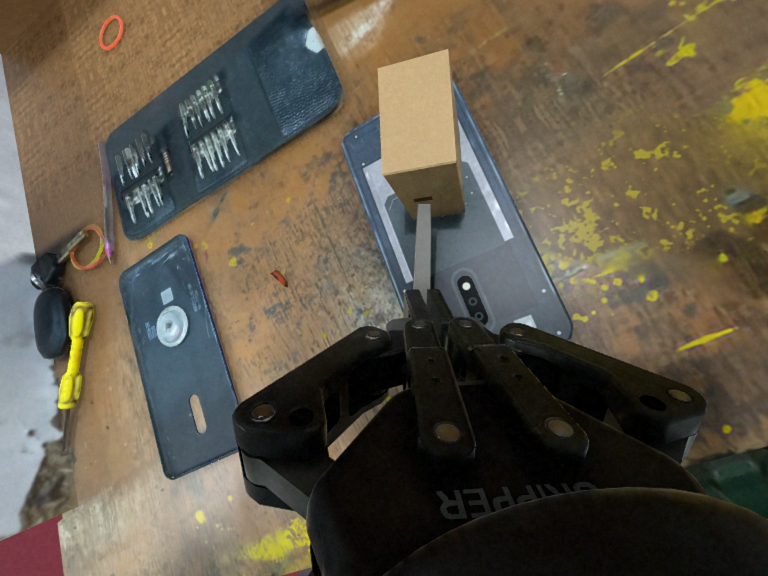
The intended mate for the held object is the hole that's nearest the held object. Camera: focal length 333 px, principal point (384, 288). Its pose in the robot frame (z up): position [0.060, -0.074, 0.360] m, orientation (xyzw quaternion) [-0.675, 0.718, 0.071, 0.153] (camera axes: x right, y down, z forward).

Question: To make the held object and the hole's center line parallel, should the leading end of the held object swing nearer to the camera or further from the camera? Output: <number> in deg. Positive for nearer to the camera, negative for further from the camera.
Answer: -20

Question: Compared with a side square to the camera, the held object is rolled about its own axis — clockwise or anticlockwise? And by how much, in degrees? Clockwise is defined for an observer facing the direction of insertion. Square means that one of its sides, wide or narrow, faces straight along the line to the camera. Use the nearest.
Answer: Unclear from this view: somewhere between 24° clockwise and 6° anticlockwise. A closer look or another angle would help.

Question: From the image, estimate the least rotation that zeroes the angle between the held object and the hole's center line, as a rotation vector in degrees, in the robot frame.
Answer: [0, 19, 9]

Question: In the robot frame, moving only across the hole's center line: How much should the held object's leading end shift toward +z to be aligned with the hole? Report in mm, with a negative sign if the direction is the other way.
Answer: -6.1

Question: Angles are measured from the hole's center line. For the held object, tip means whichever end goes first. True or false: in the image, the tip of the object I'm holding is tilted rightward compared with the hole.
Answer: True

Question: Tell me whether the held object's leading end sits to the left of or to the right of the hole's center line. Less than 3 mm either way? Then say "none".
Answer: none

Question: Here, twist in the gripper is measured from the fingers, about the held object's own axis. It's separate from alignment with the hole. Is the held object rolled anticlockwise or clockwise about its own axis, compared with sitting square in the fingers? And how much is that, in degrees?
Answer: Hard to tell from this view: probably between 26° clockwise and 4° anticlockwise. A closer look or another angle would help.

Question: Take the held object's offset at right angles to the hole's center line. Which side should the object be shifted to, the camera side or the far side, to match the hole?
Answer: The far side, 6.3 mm.

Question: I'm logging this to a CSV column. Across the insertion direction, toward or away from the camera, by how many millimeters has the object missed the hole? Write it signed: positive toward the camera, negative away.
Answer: 6.3

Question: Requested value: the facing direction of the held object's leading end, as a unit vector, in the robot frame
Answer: [0.94, -0.15, 0.32]

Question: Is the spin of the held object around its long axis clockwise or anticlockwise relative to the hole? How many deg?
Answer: Hard to tell from this view: probably between 34° clockwise and 3° clockwise. A closer look or another angle would help.
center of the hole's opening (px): (422, 199)
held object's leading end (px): (424, 204)
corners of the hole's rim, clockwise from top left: (412, 199), (431, 196), (432, 199), (414, 202)
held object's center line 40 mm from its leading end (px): (422, 285)
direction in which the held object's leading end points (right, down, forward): [0.00, -0.97, -0.23]
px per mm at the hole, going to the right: 2.0
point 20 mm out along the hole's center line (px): (425, 238)
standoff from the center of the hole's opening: 4.9 mm
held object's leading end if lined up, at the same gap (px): (423, 208)
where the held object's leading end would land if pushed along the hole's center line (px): (423, 194)
